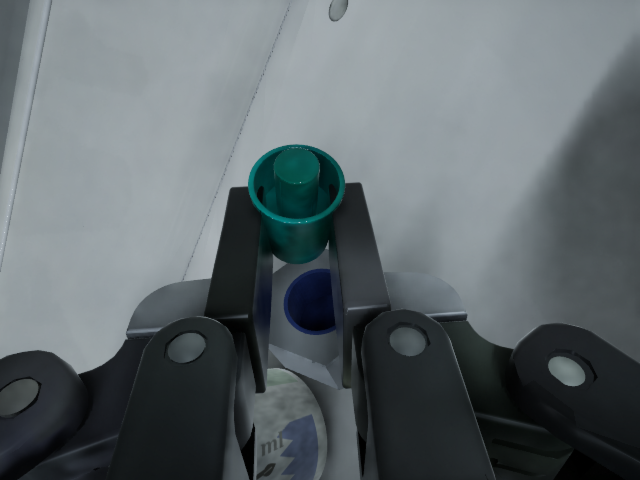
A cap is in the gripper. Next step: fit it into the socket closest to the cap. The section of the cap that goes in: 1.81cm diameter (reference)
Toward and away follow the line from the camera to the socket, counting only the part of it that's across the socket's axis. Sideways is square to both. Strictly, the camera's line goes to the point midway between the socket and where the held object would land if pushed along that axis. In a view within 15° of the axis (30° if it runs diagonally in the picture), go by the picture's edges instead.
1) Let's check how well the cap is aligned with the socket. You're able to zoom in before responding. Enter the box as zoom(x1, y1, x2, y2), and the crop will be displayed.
zoom(190, 130, 440, 380)
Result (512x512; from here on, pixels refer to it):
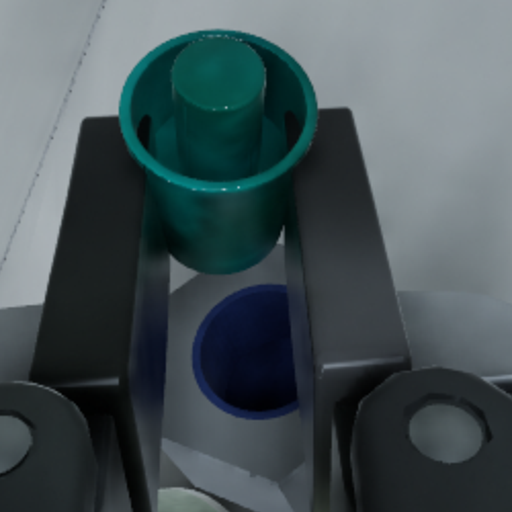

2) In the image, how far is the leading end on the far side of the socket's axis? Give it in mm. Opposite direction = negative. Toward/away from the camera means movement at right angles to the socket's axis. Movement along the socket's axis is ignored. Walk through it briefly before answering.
Leading end at (219, 218), socket at (263, 348)
Gap along the axis ≈ 29.1 mm
Pushed straight in, it lands at (265, 325)
Its miss has a component of 20.5 px farther from the camera
Scale that way ≈ 6.18 px/mm
Offset = 20.5 / 6.18 = 3.3 mm
Final answer: 3.3

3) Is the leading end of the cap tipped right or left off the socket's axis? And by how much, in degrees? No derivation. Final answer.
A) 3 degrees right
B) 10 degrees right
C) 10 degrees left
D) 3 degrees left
C

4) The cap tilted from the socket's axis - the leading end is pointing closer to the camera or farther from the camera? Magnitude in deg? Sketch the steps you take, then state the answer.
Leading end at (219, 218)
20 mm back along its center line: (219, 121)
If it were straight, that would be at (173, 110)
The difference has a component of 24.2 px closer to the camera
At about 7.55 px/mm, that's 24.2 / 7.55 = 3.2 mm
Its back end leans asin(3.2 / 20) = 9° that way, so its leading end points farther from the camera
Final answer: farther, 9 degrees
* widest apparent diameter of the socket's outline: 131 px
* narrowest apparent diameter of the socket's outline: 117 px
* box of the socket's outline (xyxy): [200, 290, 328, 411]
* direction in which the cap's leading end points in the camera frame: [-0.04, 0.47, 0.88]
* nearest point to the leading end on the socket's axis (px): (216, 245)
